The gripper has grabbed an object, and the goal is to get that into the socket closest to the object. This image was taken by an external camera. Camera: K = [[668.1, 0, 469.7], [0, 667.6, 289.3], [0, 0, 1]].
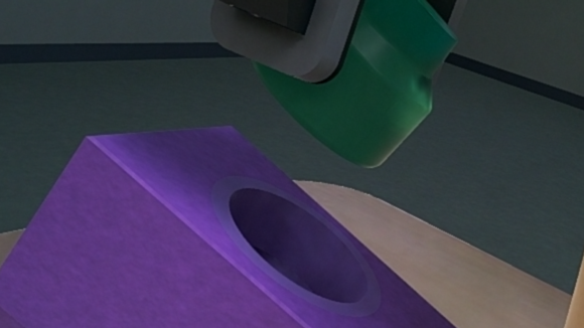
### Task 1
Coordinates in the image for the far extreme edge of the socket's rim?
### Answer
(317, 219)

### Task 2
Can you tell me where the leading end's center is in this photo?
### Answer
(317, 108)

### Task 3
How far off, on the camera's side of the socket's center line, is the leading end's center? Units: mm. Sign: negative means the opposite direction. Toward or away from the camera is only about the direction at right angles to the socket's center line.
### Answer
1.7

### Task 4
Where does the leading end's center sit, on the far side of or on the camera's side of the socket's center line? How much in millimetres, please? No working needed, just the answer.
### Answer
camera's side, 1.7 mm

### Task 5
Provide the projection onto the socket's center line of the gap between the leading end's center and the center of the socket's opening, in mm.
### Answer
25.2 mm

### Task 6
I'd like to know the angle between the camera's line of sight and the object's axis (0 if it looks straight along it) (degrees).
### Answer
75°

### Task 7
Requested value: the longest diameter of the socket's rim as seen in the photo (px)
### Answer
168 px

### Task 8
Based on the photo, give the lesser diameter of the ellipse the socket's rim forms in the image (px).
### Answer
65 px

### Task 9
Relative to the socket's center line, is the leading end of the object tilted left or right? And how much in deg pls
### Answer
left, 5°

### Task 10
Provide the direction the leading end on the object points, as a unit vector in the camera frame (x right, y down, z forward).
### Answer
[-0.72, 0.63, 0.29]

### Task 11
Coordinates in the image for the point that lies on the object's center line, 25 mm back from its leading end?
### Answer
(407, 11)

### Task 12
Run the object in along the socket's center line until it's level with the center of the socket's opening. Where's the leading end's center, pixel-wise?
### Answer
(243, 204)

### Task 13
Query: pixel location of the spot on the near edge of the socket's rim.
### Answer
(283, 275)

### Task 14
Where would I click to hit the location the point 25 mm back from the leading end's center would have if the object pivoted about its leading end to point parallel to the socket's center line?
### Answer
(399, 2)

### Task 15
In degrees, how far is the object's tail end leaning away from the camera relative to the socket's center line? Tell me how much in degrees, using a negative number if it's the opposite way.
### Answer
-1

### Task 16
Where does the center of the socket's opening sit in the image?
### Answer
(302, 244)

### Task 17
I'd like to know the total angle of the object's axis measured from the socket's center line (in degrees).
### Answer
5°
